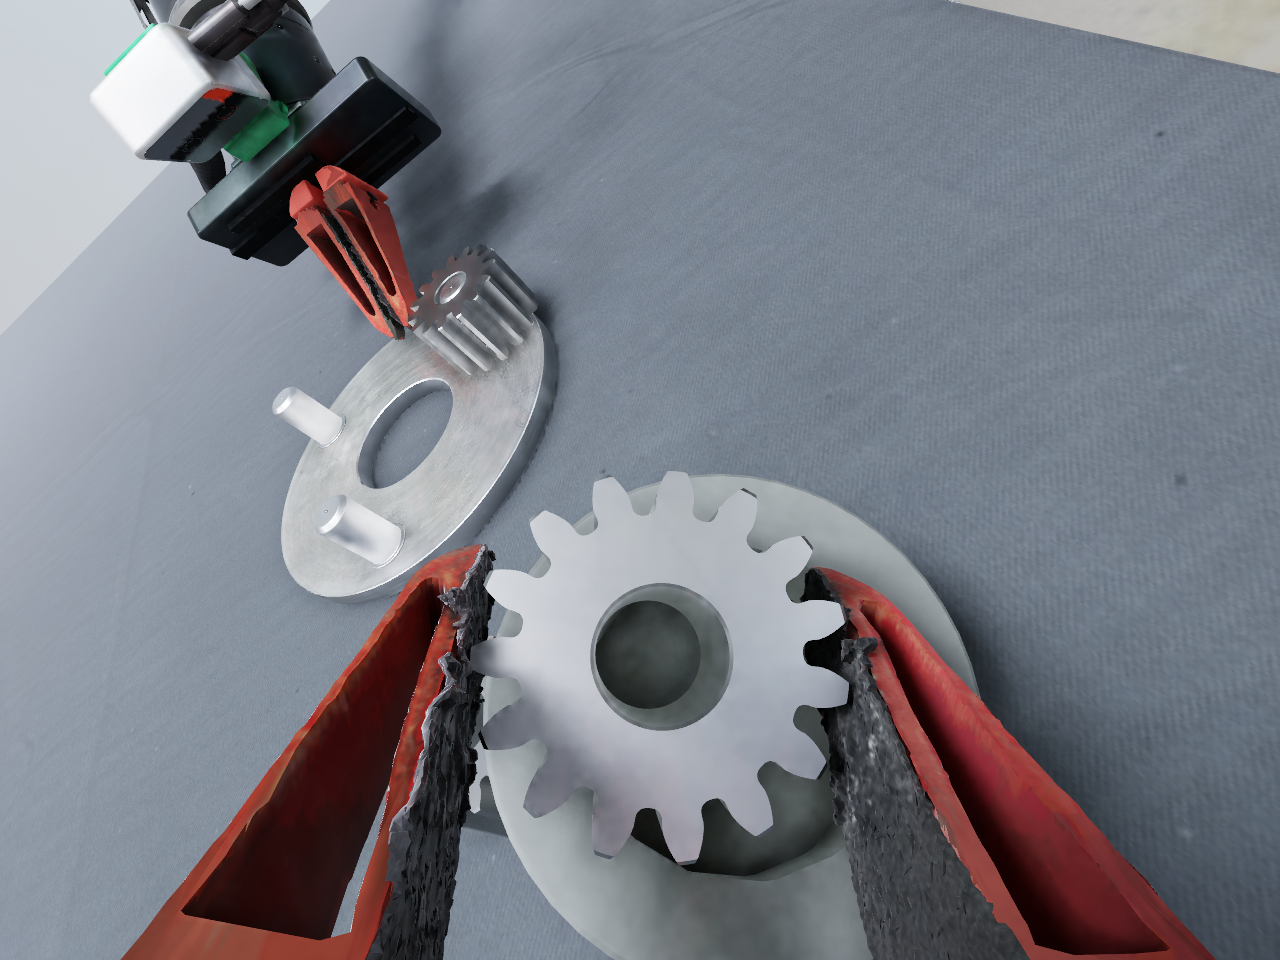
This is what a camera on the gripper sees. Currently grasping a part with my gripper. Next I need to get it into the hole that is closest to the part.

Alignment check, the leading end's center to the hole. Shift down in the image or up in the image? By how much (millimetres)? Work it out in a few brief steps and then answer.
Leading end at (647, 653), hole at (736, 696)
Gap along the axis ≈ 5.5 mm
Pushed straight in, it lands at (645, 662)
Its miss has a component of 33.8 px up in the image
Scale that way ≈ 6.85 px/mm
Offset = 33.8 / 6.85 = 4.9 mm
Answer: Down, 4.9 mm

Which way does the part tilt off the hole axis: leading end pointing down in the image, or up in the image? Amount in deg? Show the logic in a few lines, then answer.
Leading end at (647, 653)
20 mm back along its center line: (658, 654)
If it were straight, that would be at (657, 615)
The difference has a component of 38.5 px down in the image
At about 8.43 px/mm, that's 38.5 / 8.43 = 4.6 mm
Its rear end leans asin(4.6 / 20) = 13° that way, so its leading end points up in the image
Answer: Up, 13°

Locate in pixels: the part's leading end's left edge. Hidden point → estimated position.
(498, 652)

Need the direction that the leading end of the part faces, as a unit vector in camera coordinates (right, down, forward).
[-0.05, 0.22, 0.97]

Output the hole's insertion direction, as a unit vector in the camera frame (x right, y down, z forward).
[-0.05, 0.44, 0.90]
